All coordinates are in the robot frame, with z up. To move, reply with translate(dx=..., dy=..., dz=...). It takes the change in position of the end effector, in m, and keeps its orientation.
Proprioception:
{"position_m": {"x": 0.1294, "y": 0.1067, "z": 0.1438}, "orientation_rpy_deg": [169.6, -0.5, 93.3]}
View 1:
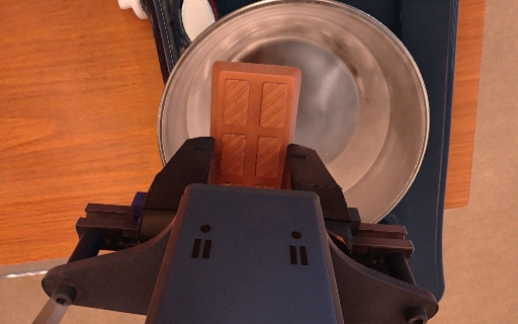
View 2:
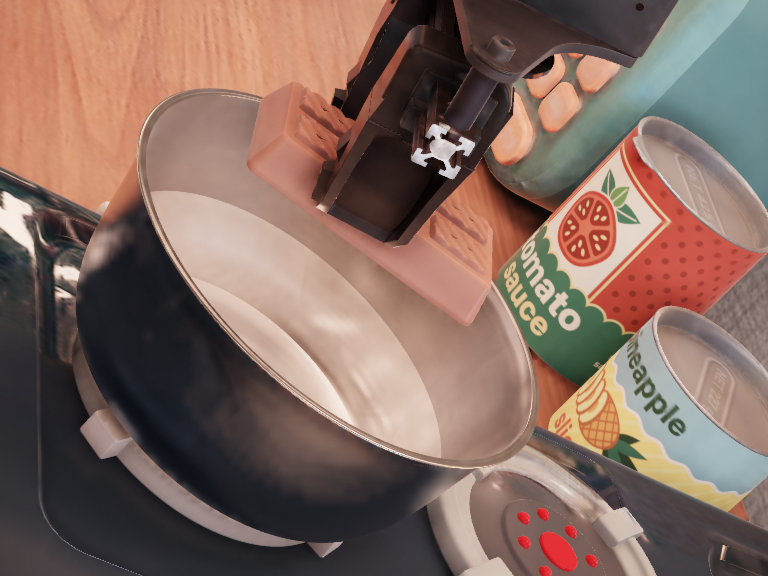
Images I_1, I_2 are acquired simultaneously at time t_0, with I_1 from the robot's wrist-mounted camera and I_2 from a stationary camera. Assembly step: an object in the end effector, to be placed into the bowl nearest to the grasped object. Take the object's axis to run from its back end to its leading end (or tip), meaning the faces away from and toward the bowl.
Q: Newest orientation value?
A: [169.6, -0.5, 93.3]

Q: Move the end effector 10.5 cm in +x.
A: translate(dx=0.1050, dy=0.0000, dz=0.0000)
